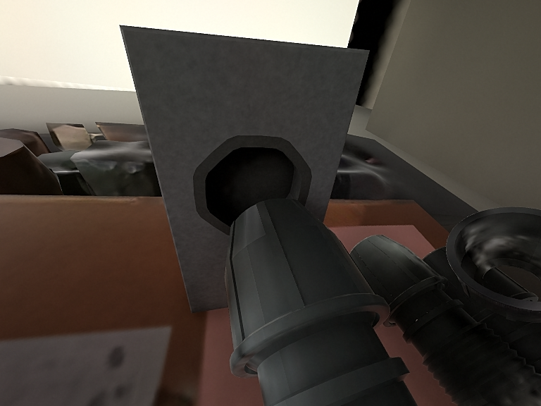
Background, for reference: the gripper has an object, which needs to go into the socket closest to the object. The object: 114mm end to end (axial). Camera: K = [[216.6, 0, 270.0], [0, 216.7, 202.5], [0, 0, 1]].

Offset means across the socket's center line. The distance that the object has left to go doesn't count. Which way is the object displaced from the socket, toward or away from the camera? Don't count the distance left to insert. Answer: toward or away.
away
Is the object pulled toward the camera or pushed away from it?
pushed
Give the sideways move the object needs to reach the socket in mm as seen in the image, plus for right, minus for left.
-1.9 mm
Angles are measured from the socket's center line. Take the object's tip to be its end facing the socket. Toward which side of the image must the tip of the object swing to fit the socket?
Right
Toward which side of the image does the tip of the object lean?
Left
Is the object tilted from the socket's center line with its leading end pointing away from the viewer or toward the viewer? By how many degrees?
toward, 8°
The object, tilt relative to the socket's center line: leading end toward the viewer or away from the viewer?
toward
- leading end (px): (270,227)
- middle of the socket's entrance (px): (255,193)
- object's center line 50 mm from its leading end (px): (320,362)
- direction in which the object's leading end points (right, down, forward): [-0.27, -0.65, 0.71]
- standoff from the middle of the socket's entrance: 9.5 mm
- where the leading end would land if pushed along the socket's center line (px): (265,213)
